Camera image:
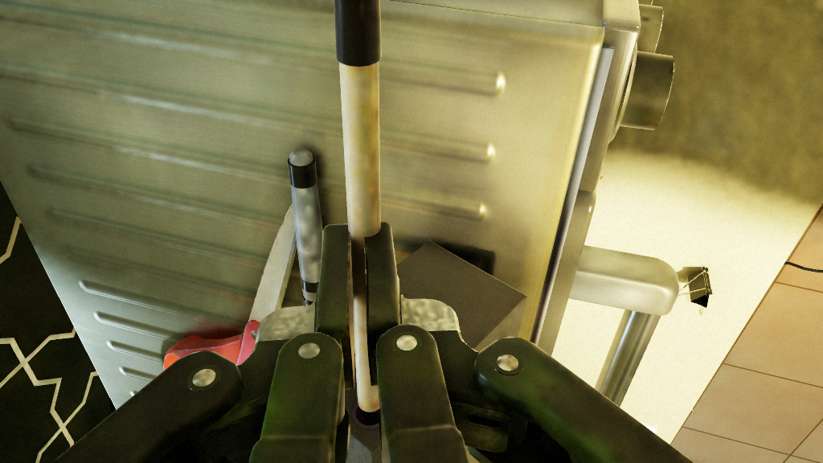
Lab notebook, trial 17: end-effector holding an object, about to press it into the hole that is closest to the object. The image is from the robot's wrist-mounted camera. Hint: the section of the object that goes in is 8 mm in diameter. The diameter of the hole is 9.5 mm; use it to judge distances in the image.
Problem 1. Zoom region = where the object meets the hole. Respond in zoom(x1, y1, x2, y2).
zoom(320, 340, 420, 440)
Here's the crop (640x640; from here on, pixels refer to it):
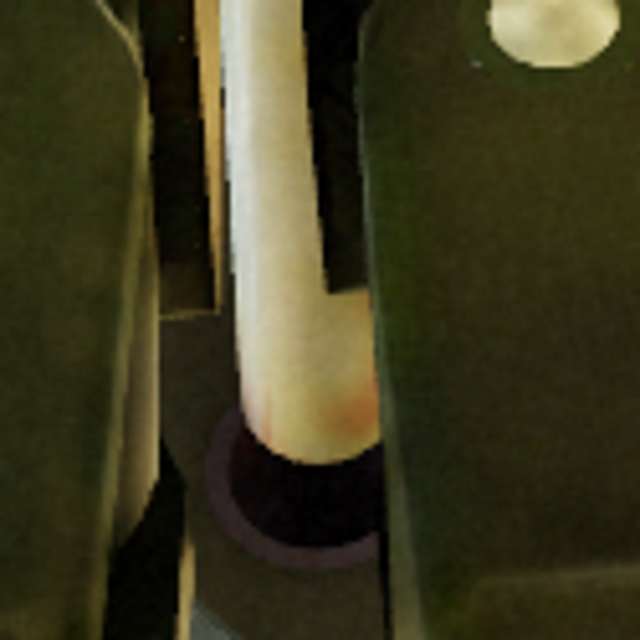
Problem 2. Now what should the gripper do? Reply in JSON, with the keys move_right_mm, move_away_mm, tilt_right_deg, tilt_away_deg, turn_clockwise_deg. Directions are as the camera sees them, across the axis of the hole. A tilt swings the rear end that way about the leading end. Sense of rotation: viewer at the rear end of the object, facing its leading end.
{"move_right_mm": -0.2, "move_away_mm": 0.3, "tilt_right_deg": 1, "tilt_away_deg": -2, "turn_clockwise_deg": 0}
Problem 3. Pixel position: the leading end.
[321, 399]
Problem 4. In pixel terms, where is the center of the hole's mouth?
[319, 467]
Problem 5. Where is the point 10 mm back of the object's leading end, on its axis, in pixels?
[317, 272]
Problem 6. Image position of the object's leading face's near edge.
[322, 467]
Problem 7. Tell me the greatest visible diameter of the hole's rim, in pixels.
184
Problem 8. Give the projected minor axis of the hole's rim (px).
160
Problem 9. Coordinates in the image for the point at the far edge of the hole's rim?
[318, 387]
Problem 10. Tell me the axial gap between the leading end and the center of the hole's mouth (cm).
0.64
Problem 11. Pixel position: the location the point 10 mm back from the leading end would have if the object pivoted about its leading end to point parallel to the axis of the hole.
[319, 278]
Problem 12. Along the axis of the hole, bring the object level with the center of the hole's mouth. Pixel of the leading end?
[322, 472]
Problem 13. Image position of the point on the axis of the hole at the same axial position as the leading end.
[318, 394]
